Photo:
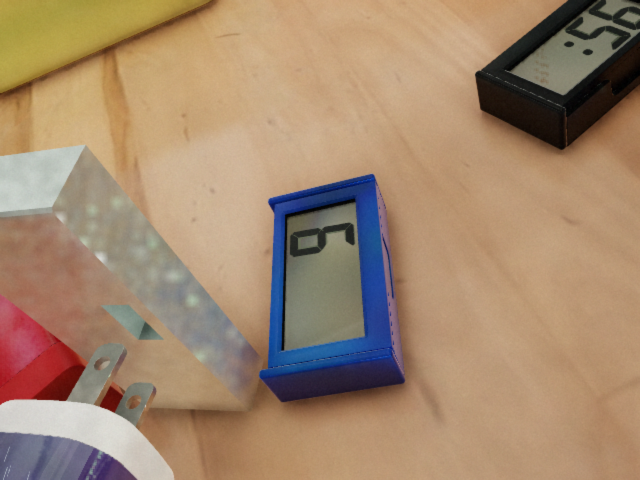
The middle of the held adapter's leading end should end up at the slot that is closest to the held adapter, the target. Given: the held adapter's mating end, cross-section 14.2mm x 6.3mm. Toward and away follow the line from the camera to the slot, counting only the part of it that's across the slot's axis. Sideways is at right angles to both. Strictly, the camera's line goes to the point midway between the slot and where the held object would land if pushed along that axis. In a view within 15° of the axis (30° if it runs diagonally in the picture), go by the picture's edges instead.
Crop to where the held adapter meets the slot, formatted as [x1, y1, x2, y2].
[20, 210, 290, 480]
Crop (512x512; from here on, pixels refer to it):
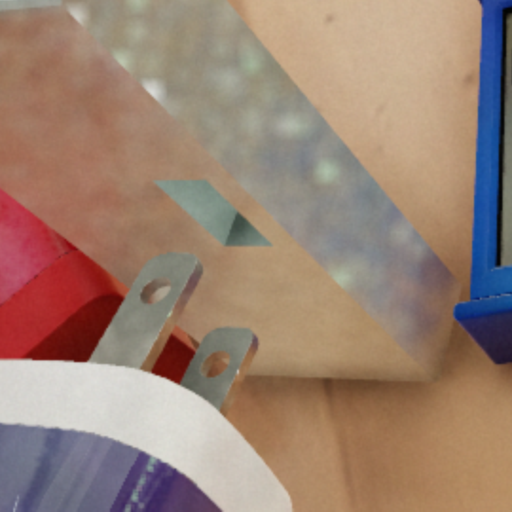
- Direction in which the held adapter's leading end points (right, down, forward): [0.22, -0.68, 0.70]
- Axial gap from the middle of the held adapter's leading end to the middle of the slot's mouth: 11 mm
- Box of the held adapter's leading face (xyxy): [152, 251, 264, 334]
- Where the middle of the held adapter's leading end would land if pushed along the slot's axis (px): x=243, y=203
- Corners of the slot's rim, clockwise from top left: x=152, y=180, x=205, y=179, x=273, y=246, x=223, y=246
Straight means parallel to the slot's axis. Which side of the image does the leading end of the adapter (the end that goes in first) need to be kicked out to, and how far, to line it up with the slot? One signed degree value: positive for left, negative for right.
7°
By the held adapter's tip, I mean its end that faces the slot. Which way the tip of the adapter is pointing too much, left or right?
It points too much to the right.
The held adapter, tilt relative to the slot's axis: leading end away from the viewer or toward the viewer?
Away
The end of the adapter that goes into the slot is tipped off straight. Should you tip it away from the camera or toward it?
toward
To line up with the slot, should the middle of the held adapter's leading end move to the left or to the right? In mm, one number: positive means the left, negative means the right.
2
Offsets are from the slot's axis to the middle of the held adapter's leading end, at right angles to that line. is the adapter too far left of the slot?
no
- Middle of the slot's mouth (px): x=215, y=214
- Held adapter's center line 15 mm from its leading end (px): x=141, y=424
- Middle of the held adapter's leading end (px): x=209, y=294
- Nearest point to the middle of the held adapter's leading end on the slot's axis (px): x=180, y=303
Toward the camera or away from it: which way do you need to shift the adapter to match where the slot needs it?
Away
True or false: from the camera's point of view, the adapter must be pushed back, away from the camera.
True
